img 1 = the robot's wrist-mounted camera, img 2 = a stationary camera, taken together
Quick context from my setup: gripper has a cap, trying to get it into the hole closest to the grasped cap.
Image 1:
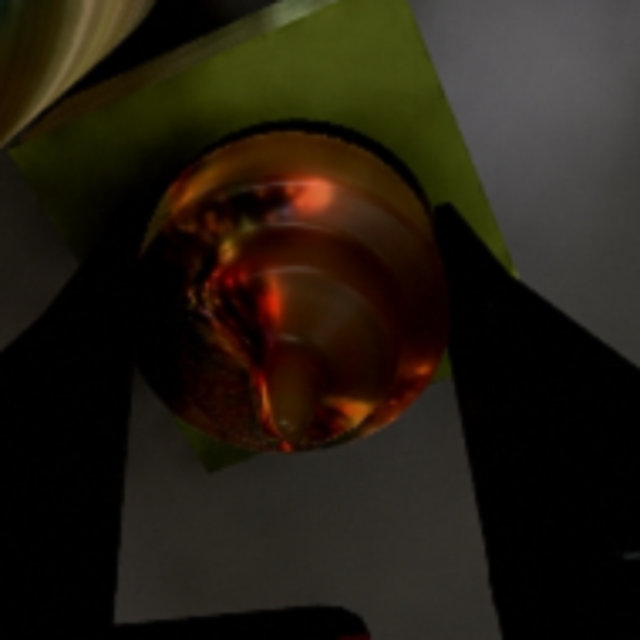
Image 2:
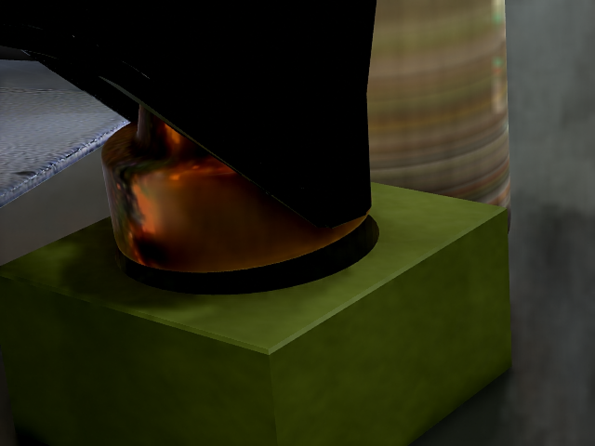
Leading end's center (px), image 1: (291, 267)
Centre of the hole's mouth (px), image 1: (296, 258)
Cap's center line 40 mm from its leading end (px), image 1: (289, 399)
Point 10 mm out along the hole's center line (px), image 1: (297, 280)
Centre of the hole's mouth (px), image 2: (247, 240)
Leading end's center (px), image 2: (244, 219)
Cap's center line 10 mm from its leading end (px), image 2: (237, 177)
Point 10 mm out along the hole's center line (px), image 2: (242, 197)
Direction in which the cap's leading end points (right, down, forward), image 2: [0.14, 0.92, 0.37]
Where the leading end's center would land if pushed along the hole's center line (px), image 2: (246, 238)
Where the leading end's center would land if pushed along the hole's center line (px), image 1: (291, 257)
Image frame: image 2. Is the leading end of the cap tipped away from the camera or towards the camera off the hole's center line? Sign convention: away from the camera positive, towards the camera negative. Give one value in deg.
+1
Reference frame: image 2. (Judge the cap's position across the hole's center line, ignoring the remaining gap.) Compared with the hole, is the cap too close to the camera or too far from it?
Too far
